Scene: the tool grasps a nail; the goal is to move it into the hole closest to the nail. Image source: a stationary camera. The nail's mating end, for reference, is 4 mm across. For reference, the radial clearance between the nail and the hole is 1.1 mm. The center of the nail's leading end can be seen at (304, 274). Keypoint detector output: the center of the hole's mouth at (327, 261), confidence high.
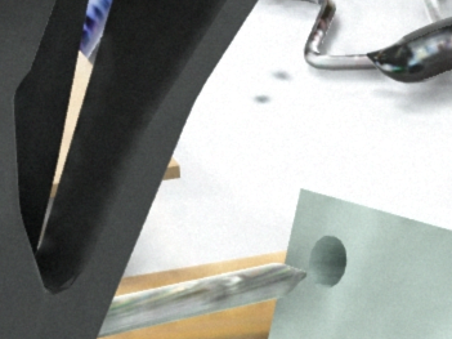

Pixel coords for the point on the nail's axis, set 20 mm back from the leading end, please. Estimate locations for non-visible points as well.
(200, 297)
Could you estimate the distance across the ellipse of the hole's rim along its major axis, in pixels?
54 px
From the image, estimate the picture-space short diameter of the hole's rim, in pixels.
37 px
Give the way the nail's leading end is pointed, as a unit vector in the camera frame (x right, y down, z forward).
[0.58, -0.11, 0.81]
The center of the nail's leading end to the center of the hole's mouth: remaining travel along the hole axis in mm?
2 mm
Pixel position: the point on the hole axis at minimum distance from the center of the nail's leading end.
(312, 259)
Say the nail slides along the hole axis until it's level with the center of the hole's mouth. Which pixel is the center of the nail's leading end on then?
(319, 276)
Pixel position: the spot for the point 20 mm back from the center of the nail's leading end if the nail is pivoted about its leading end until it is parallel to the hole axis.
(176, 257)
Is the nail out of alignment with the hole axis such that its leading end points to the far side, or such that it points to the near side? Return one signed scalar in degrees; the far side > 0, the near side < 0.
11.7
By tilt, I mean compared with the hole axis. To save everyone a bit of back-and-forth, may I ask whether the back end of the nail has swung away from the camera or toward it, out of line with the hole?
Toward
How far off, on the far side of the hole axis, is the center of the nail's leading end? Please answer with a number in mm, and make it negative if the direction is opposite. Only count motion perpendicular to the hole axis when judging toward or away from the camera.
1
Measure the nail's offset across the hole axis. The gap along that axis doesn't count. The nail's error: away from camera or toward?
Away from the camera.
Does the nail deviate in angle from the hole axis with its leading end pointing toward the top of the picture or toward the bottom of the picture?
up
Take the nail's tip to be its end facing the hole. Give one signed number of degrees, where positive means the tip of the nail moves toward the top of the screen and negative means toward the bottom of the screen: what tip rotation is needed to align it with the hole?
-11.7
